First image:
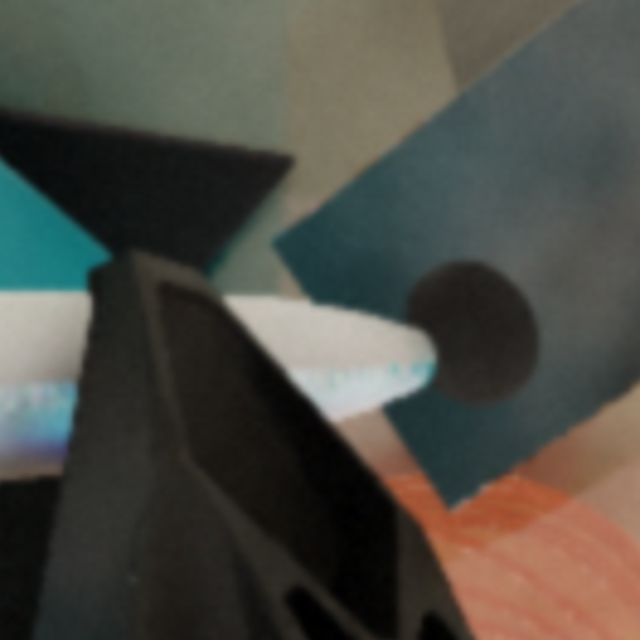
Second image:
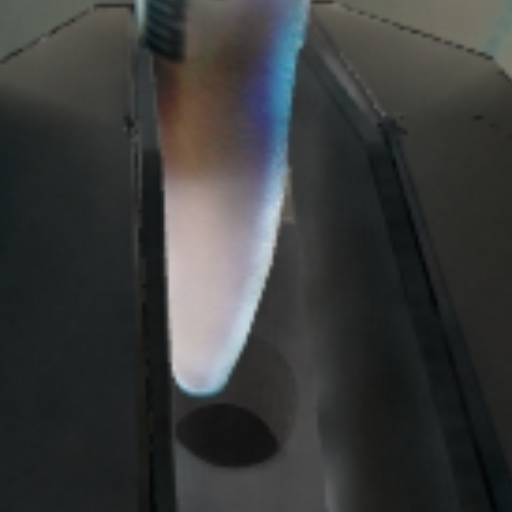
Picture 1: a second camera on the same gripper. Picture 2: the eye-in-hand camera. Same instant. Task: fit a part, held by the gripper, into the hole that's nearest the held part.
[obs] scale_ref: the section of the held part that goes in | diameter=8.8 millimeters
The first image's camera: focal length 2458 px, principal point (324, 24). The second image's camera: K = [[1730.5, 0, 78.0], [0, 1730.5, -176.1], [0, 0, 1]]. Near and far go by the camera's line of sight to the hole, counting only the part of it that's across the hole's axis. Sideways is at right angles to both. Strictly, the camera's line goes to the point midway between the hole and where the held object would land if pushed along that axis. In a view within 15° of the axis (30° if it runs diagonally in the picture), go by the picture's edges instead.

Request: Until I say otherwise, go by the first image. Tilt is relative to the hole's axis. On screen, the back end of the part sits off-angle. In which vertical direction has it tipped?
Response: Up
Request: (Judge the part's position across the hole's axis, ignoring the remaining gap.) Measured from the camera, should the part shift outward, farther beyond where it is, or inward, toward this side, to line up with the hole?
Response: Inward
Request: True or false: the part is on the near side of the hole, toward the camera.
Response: False
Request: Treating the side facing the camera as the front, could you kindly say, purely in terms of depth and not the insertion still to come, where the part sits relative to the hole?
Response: Behind it
